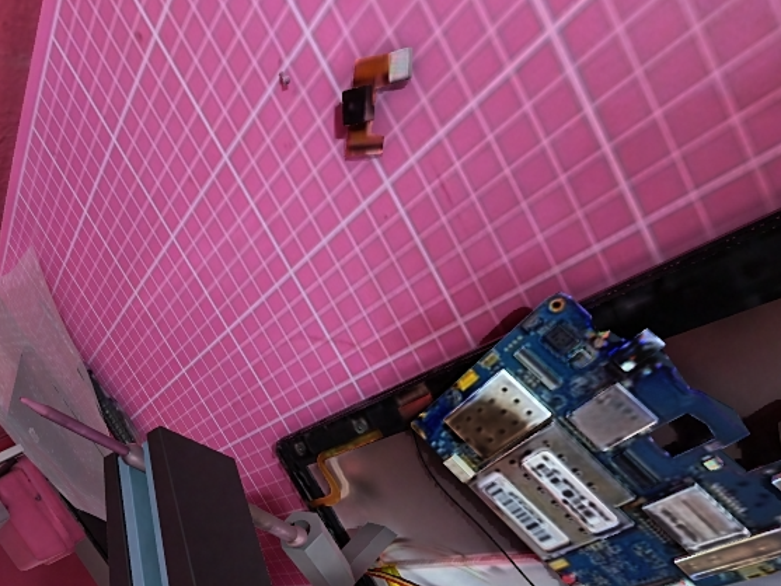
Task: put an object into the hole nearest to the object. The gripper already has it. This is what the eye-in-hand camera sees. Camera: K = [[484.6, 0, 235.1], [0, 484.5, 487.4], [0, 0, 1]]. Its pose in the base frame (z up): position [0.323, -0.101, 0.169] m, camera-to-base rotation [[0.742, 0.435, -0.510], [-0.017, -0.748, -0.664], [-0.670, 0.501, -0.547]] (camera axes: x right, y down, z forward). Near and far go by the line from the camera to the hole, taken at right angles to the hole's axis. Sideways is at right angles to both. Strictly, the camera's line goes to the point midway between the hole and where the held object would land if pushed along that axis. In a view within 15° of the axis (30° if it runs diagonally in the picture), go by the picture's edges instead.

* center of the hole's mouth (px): [299, 530]
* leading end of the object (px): [298, 538]
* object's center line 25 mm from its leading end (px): [261, 519]
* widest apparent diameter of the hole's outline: 23 px
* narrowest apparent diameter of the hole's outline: 19 px
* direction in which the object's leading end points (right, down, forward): [0.57, 0.31, 0.76]
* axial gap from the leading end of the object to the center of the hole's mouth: 0.0028 m
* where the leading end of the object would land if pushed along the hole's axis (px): [301, 541]
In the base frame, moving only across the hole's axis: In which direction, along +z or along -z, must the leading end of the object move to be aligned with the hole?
-z
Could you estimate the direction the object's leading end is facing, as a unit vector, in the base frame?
[0.17, -0.75, -0.64]
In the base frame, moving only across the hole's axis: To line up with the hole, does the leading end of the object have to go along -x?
yes
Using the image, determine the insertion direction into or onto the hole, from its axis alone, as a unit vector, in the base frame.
[0.20, -0.89, -0.41]
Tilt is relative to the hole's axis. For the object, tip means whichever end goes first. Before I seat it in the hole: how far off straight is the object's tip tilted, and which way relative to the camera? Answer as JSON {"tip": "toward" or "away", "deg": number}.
{"tip": "away", "deg": 7}
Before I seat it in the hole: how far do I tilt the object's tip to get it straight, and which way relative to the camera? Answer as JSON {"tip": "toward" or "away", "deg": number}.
{"tip": "toward", "deg": 7}
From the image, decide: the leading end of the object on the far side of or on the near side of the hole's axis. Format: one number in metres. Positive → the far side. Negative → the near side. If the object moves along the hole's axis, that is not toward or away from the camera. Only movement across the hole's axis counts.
-0.0048
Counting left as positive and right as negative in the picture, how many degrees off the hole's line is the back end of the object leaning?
14°
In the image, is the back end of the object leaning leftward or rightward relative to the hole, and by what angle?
Leftward, 14°
